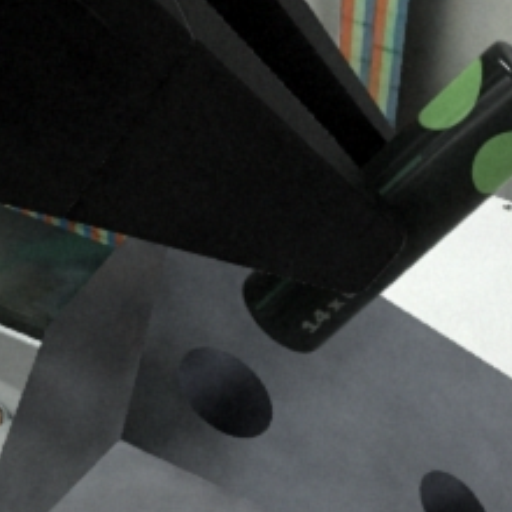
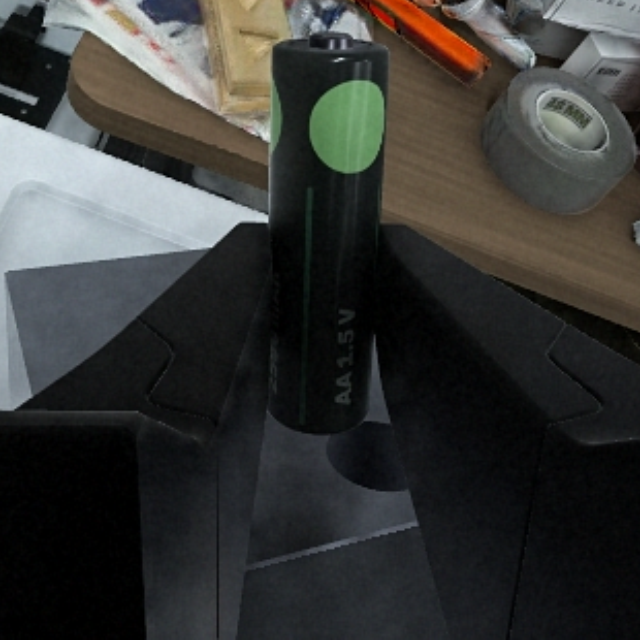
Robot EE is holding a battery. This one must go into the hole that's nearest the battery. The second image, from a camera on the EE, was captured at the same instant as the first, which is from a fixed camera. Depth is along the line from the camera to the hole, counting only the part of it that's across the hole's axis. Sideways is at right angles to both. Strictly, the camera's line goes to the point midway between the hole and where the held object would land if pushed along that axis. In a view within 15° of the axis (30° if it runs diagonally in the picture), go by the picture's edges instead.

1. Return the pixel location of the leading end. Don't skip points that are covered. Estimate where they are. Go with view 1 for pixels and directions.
x=280, y=315

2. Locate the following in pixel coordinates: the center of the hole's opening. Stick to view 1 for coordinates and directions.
x=226, y=391

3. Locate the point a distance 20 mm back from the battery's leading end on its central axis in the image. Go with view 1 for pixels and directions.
x=377, y=226

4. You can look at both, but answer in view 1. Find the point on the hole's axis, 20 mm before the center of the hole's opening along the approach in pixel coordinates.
x=318, y=301

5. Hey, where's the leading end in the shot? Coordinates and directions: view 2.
x=316, y=407

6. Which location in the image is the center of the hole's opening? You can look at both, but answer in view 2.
x=379, y=454

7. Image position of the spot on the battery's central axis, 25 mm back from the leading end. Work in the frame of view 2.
x=323, y=235

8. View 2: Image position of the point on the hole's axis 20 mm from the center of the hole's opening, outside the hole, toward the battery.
x=394, y=329

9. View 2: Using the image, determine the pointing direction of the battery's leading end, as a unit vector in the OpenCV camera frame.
[-0.01, 0.96, 0.26]

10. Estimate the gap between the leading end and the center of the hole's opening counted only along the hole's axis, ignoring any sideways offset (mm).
8.5

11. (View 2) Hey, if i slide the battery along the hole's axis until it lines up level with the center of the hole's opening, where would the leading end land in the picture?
x=311, y=459

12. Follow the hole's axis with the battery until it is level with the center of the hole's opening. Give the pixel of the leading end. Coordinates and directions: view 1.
x=244, y=351

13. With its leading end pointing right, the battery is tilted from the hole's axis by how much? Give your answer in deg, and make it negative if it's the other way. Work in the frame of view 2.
+3

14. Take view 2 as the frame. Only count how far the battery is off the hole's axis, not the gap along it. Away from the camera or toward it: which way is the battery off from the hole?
toward

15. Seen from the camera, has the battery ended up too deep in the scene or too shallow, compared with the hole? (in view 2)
Too shallow

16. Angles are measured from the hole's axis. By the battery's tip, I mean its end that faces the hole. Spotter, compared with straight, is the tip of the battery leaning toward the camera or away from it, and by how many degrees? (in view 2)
Toward the camera, 2°

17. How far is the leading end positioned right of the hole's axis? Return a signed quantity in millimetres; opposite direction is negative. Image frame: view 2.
-9.2

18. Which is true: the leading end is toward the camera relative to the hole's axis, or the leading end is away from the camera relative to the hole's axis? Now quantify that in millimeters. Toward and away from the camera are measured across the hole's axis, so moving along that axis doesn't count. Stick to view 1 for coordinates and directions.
9.5 mm away

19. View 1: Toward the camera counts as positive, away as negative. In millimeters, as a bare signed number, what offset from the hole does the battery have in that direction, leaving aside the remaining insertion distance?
-9.5
